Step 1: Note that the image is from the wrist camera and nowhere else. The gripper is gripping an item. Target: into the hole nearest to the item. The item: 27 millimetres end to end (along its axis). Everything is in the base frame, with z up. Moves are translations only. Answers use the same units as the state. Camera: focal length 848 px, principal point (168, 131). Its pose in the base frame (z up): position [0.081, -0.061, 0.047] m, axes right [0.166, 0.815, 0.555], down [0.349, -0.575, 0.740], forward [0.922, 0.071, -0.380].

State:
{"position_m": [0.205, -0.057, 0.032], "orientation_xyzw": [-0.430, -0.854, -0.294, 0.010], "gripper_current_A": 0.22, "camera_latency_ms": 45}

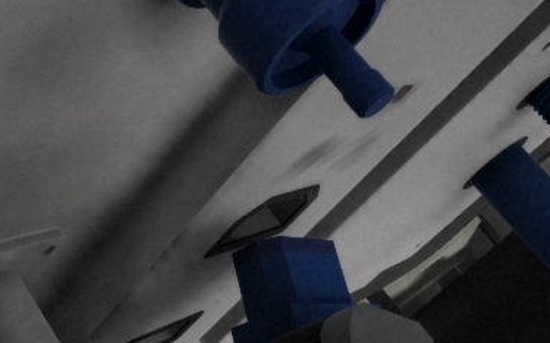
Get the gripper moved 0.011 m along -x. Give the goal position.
[0.194, -0.057, 0.032]
